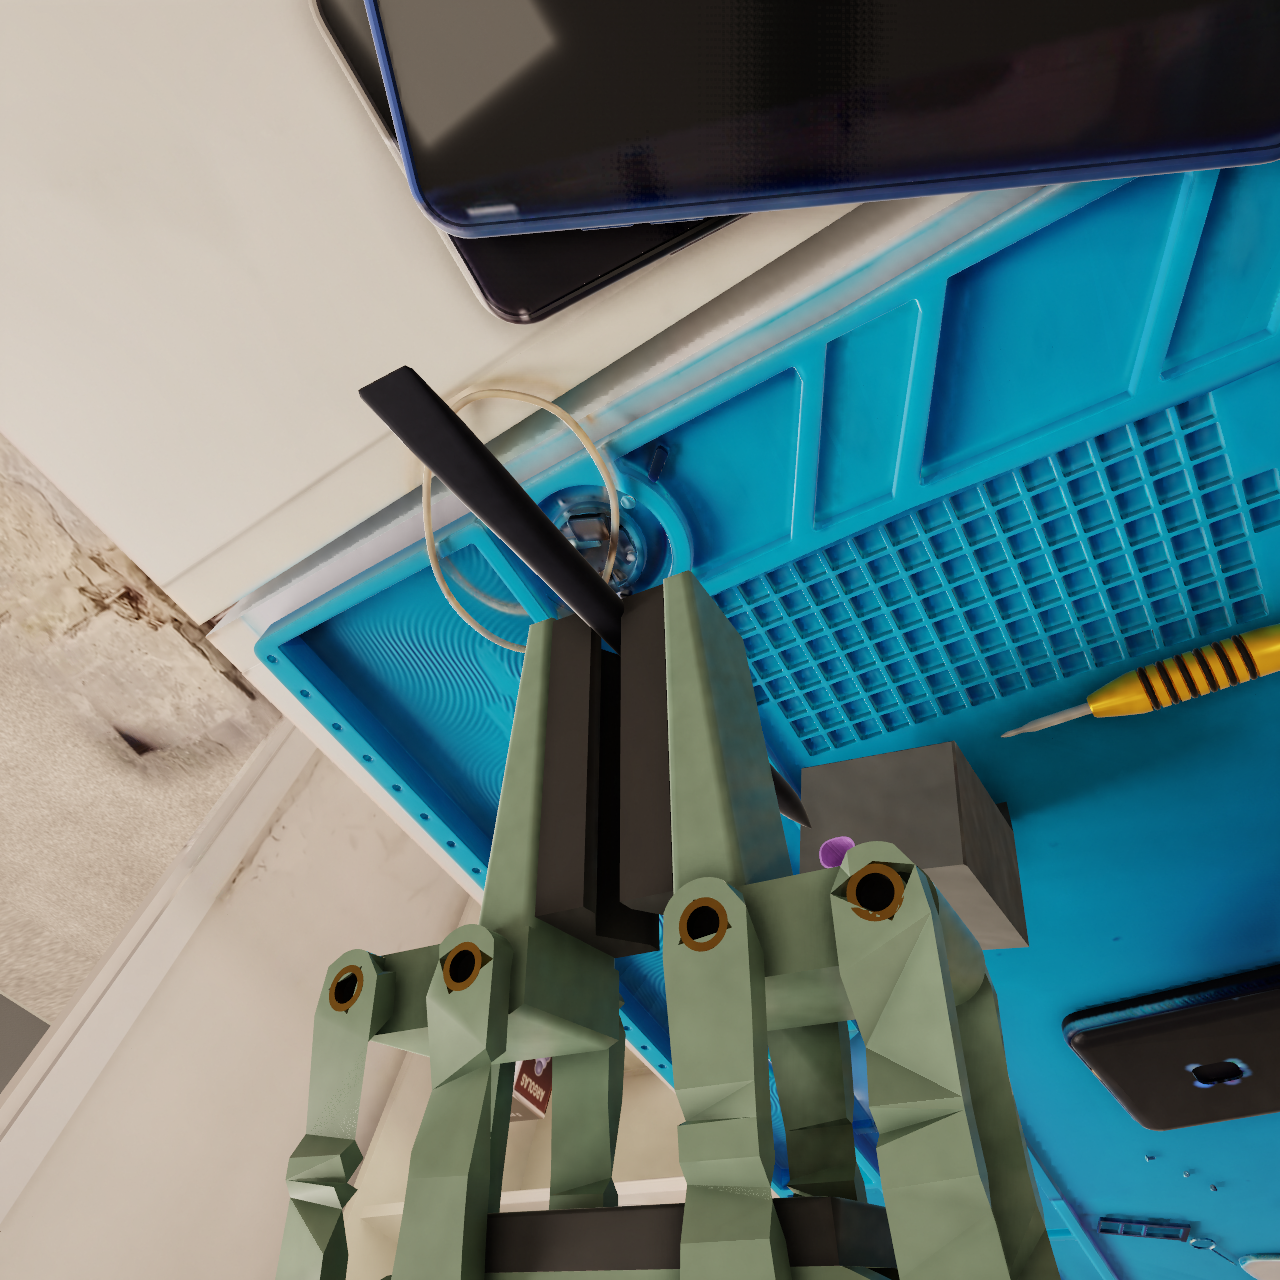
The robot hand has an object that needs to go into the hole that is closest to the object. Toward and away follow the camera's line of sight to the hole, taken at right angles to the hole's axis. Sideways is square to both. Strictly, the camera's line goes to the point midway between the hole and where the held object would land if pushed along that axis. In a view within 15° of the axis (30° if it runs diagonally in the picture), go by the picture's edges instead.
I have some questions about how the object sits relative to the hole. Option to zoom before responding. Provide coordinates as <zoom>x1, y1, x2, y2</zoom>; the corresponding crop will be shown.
<zoom>730, 790, 890, 950</zoom>
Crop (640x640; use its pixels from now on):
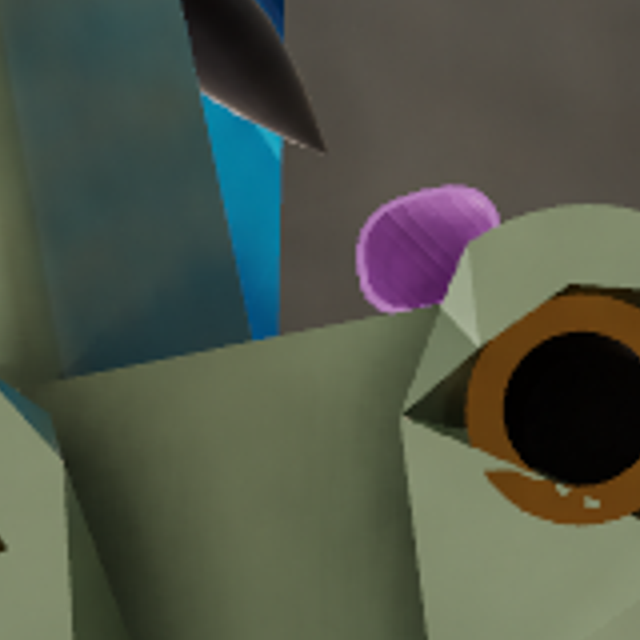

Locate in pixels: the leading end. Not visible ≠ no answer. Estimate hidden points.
(323, 150)

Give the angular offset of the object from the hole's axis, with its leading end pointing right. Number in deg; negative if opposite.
0

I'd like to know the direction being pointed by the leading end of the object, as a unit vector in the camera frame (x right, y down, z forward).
[0.48, 0.51, 0.71]

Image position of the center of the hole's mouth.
(428, 249)

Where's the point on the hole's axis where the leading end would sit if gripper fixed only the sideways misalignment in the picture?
(299, 117)

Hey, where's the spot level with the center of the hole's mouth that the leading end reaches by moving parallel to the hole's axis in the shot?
(452, 281)

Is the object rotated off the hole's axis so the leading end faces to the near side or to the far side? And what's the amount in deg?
6 deg to the far side

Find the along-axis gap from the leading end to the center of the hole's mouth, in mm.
19.4

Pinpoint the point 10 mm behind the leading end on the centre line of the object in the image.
(263, 87)

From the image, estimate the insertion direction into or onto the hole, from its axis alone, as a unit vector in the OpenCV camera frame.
[0.54, 0.56, 0.63]

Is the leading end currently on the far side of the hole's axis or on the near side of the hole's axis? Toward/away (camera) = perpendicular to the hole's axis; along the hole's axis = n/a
Near side

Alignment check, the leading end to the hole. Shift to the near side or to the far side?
Far side
